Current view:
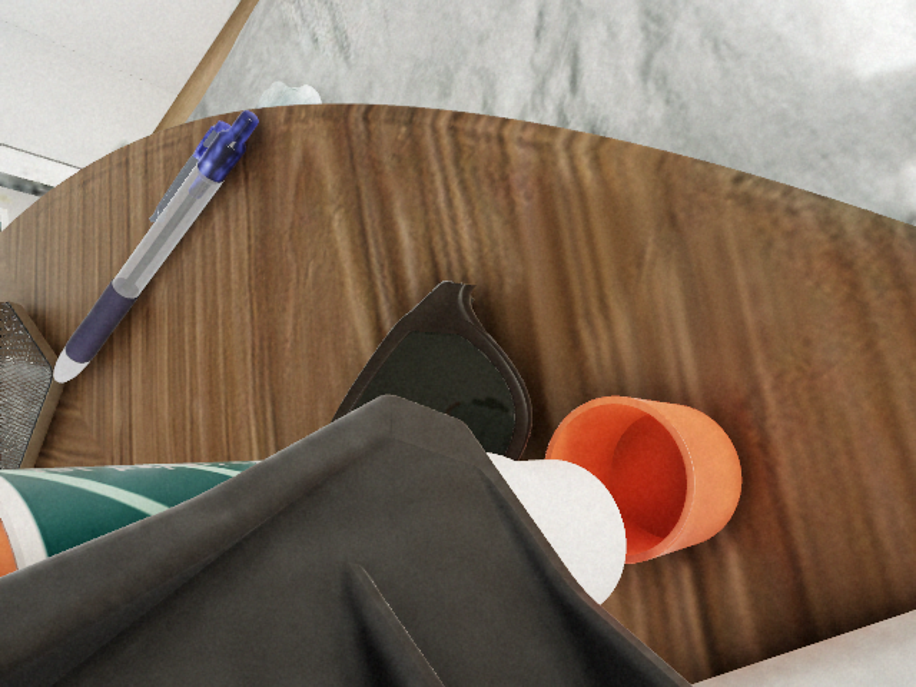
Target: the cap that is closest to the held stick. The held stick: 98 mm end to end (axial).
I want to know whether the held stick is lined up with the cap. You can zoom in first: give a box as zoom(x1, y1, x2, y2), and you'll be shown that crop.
zoom(390, 307, 770, 687)
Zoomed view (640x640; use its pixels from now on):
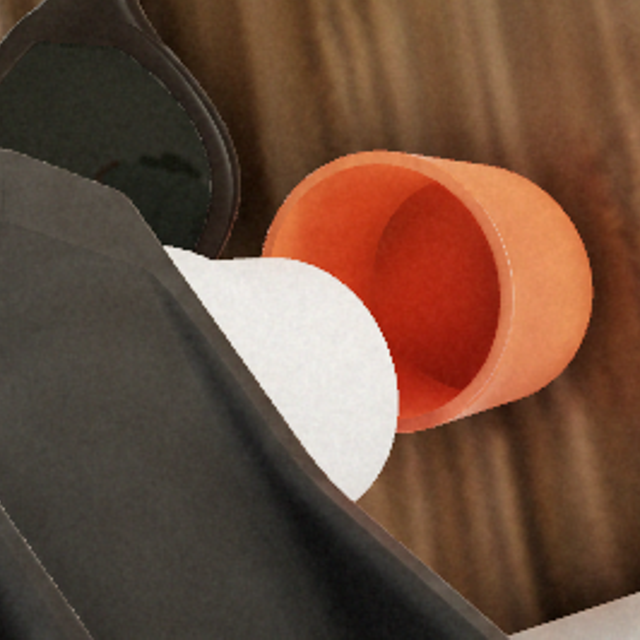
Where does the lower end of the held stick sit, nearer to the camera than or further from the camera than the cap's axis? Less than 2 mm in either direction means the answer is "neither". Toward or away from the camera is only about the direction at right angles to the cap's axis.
Further
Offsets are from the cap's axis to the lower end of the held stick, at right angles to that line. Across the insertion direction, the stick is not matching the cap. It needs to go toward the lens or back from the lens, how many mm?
Toward the lens, 7 mm.
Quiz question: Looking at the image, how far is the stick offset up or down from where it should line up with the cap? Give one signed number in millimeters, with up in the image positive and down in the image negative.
-8 mm
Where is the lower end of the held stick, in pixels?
[277, 387]
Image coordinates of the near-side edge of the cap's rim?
[498, 270]
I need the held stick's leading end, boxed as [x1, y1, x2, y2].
[171, 257, 397, 520]
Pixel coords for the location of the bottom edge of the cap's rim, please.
[401, 420]
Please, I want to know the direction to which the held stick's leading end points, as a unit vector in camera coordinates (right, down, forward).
[0.60, 0.10, 0.80]
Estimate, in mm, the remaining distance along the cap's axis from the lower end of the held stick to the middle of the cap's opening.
9 mm
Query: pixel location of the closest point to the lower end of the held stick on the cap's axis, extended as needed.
[331, 293]
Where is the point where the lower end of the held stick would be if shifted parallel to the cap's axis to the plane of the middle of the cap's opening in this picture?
[325, 378]
